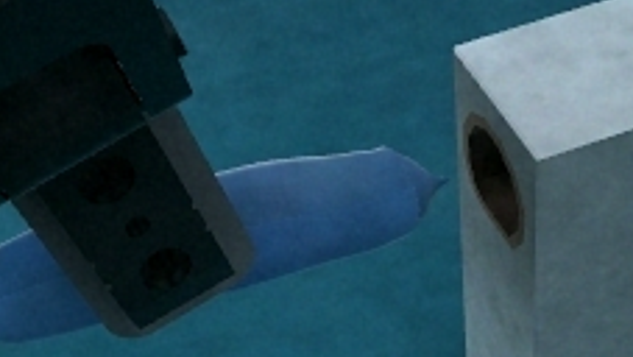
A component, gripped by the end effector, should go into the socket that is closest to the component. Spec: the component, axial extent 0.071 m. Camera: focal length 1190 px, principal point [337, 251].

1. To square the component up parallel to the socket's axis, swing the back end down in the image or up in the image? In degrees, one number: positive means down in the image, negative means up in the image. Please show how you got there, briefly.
Leading end at [450, 178]
50 mm back along its center line: [117, 258]
If it were straight, that would be at [124, 285]
The difference has a component of 27.2 px up in the image
At about 7.2 px/mm, that's 27.2 / 7.2 = 3.8 mm
Its back end leans asin(3.8 / 50) = 4° that way, so its leading end points down in the image
Answer: 4

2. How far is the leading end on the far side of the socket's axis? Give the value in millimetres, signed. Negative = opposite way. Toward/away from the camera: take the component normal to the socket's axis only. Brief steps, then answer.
Leading end at [450, 178], socket at [492, 182]
Gap along the axis ≈ 7.2 mm
Pushed straight in, it lands at [495, 164]
Its miss has a component of 7.6 px toward the camera
Scale that way ≈ 2.06 px/mm
Offset = 7.6 / 2.06 = 3.7 mm
Answer: -3.7

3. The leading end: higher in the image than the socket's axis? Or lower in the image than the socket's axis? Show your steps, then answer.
Leading end at [450, 178], socket at [492, 182]
Gap along the axis ≈ 7.2 mm
Pushed straight in, it lands at [495, 164]
Its miss has a component of 16.2 px up in the image
Scale that way ≈ 6.65 px/mm
Offset = 16.2 / 6.65 = 2.4 mm
Answer: higher

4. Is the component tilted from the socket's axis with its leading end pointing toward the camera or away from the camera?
away
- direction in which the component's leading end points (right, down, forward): [0.94, -0.23, 0.25]
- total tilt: 7°
